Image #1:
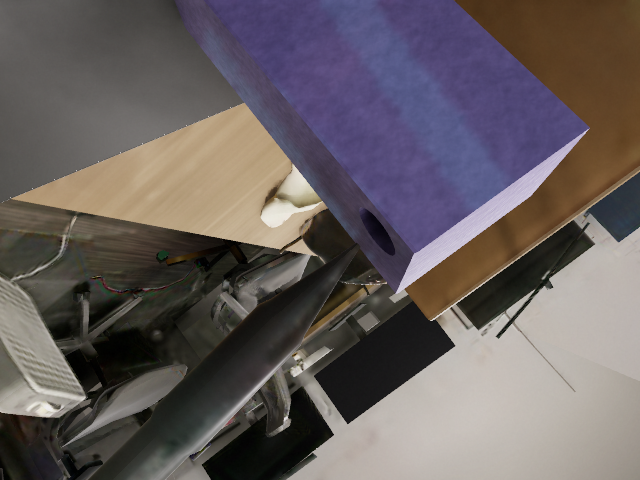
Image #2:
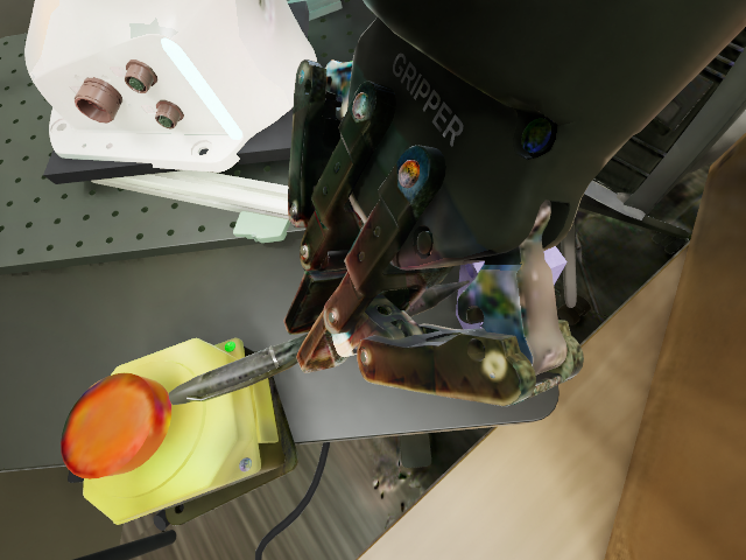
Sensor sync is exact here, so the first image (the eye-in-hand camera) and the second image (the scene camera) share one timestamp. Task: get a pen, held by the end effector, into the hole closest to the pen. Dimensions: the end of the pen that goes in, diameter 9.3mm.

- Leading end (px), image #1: (358, 244)
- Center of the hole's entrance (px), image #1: (376, 231)
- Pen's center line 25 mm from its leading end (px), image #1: (263, 340)
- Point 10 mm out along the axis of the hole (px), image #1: (331, 263)
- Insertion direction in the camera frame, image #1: [0.81, -0.56, 0.17]
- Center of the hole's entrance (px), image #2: (469, 268)
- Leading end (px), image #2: (468, 281)
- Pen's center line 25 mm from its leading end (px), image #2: (423, 299)
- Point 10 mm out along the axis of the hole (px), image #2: (450, 275)
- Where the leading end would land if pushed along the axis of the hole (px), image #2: (474, 279)
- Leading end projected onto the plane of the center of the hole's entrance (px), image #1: (370, 236)
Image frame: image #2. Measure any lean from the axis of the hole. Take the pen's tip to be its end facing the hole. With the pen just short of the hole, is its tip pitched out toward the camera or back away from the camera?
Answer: Back away from the camera
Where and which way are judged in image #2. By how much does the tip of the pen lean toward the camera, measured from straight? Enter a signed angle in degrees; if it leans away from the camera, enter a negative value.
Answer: -10°
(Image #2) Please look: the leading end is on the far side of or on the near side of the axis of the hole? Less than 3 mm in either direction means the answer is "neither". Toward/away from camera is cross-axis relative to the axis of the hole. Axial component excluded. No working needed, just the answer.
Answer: neither
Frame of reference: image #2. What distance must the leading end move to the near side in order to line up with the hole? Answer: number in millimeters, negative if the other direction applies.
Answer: -1
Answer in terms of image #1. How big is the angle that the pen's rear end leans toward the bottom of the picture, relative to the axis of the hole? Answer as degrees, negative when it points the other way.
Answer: 10
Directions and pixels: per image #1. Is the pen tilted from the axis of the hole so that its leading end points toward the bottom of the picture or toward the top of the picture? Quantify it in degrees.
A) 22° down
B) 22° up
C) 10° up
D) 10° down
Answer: C
